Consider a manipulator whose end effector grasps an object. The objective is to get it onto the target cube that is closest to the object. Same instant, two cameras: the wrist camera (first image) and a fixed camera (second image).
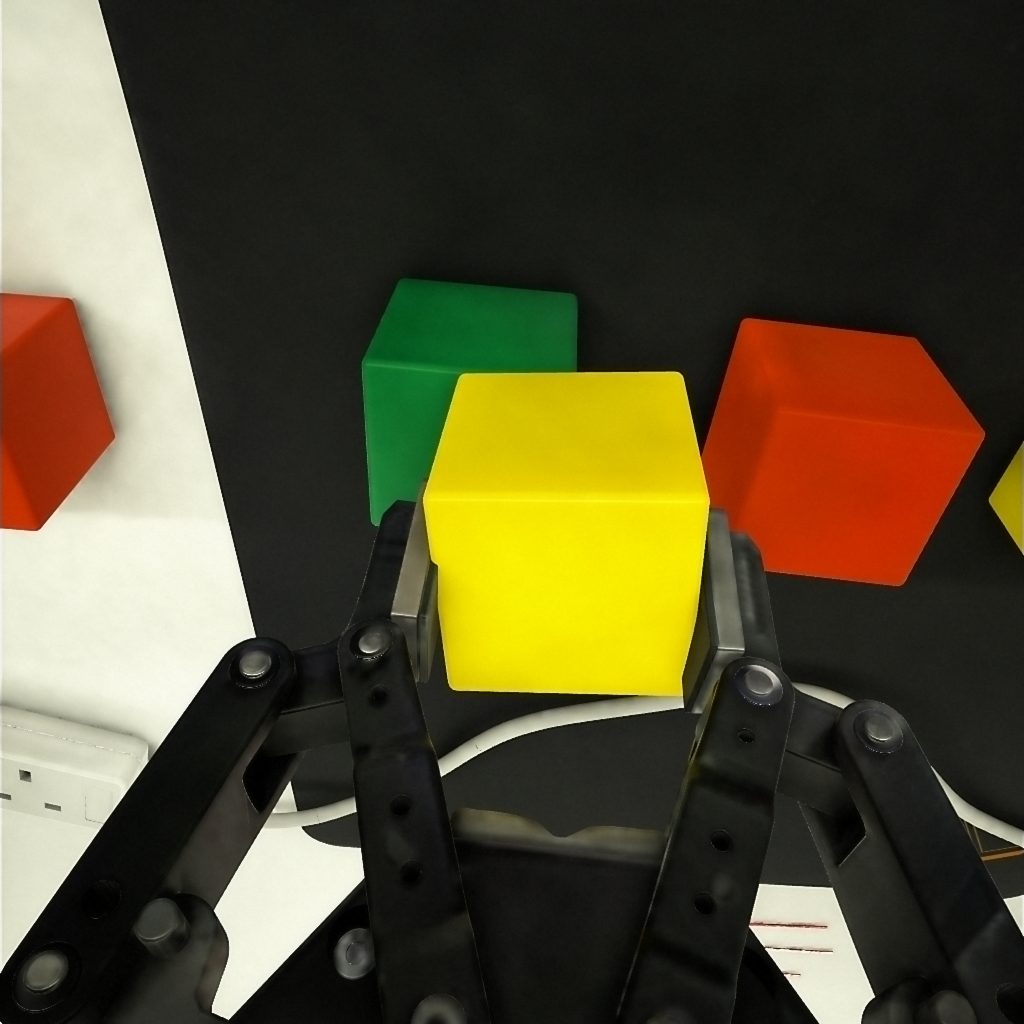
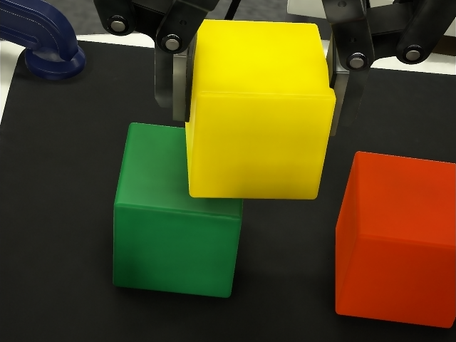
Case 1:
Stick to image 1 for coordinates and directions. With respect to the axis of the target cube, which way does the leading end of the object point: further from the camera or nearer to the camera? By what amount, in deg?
further, 3 degrees
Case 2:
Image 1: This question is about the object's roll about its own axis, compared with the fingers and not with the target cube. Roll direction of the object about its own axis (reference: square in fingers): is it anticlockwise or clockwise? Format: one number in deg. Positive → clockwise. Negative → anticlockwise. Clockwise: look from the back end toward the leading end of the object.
-7
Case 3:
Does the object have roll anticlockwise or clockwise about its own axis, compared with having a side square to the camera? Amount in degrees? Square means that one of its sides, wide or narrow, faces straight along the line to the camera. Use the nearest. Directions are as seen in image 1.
anticlockwise, 2 degrees
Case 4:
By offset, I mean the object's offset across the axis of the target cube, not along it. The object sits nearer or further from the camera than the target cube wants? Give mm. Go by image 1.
Nearer, 5.0 mm.
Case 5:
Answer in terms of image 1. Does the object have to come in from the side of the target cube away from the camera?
No
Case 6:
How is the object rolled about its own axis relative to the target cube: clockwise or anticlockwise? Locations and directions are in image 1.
anticlockwise
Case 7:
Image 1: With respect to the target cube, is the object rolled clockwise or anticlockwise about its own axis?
anticlockwise
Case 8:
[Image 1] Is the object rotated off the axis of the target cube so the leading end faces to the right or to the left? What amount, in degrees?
right, 1 degree
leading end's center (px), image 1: (570, 465)
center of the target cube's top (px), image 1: (465, 460)
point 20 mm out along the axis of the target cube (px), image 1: (455, 511)
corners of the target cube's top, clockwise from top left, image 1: (359, 361), (577, 380), (555, 545), (369, 528)
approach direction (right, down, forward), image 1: [0.07, -0.62, 0.78]
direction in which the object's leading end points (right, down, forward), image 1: [0.08, -0.58, 0.81]
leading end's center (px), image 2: (248, 158)
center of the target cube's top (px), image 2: (183, 167)
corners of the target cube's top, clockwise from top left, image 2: (129, 120), (247, 132), (242, 219), (112, 205)
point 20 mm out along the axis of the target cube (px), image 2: (186, 130)
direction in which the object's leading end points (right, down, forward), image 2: [-0.08, 0.75, 0.66]
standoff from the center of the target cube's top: 4.4 mm
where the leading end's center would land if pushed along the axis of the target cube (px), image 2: (246, 166)
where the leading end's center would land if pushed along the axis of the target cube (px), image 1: (570, 454)
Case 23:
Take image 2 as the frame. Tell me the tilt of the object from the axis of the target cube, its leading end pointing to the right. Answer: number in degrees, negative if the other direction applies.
1
